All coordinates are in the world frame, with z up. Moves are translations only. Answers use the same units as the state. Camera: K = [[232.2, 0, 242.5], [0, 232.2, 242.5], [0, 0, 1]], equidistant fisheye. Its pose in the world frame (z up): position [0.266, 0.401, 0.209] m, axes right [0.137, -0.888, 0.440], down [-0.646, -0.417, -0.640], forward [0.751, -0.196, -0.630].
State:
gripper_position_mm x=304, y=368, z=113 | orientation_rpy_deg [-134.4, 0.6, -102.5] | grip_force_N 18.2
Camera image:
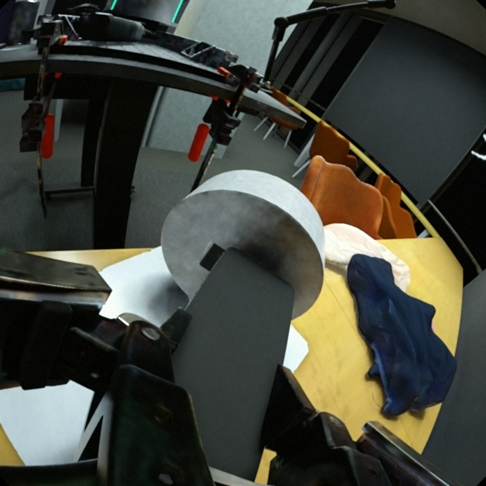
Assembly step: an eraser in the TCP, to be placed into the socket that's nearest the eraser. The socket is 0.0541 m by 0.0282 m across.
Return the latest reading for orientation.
[-134.4, 0.6, -102.5]
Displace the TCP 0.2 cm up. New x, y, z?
x=304, y=368, z=115
